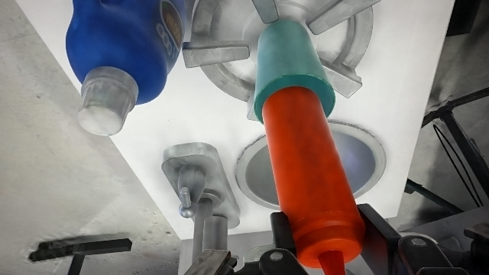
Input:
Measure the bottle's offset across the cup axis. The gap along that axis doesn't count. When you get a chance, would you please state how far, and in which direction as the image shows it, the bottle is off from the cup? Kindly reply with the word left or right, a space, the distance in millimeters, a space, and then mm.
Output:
left 2 mm

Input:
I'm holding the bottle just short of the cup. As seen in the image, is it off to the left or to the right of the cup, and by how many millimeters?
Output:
To the left, 2 mm

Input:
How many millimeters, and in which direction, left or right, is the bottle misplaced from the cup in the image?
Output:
2 mm, left

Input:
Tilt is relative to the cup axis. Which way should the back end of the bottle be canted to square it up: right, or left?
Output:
It should be canted left.

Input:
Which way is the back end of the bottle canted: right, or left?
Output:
It's canted right.

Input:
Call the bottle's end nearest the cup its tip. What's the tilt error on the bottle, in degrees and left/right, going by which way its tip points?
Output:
4° left
